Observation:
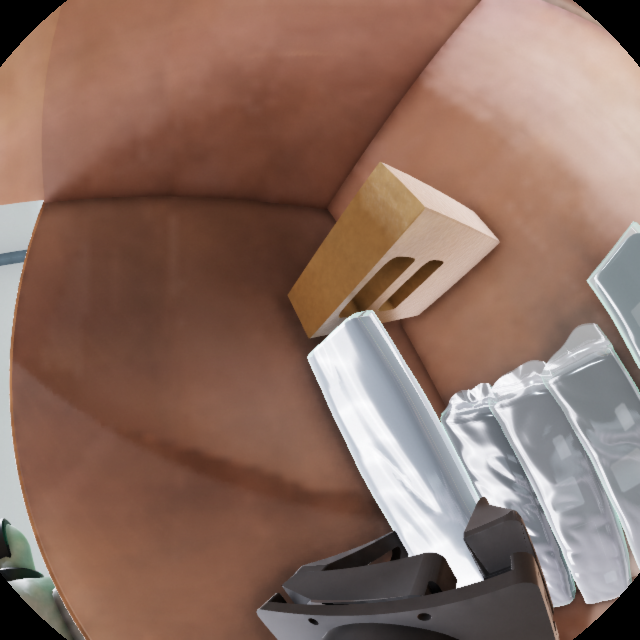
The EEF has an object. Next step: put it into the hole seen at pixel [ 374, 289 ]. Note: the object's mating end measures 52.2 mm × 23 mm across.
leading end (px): (337, 335)
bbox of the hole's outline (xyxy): [339, 256, 414, 317]
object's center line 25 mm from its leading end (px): (357, 370)
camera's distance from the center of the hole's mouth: 15.4 cm
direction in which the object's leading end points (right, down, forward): [-0.46, -0.82, 0.34]
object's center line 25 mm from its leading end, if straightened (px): (356, 371)
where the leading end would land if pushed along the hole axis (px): (333, 327)
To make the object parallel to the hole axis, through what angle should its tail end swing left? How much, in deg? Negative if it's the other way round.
1
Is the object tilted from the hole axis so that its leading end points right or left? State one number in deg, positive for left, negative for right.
1
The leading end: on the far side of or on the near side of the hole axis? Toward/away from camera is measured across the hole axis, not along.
far side
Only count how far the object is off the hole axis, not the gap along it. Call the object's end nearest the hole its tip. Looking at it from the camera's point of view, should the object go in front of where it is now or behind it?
front
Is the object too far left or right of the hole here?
left
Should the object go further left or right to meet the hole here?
right
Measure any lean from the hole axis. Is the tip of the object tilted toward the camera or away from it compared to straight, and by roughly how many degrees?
Toward the camera, 2°
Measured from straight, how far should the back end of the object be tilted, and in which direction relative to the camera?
2°, toward the camera
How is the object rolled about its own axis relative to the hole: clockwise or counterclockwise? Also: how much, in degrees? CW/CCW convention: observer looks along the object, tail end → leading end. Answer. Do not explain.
clockwise, 5 deg
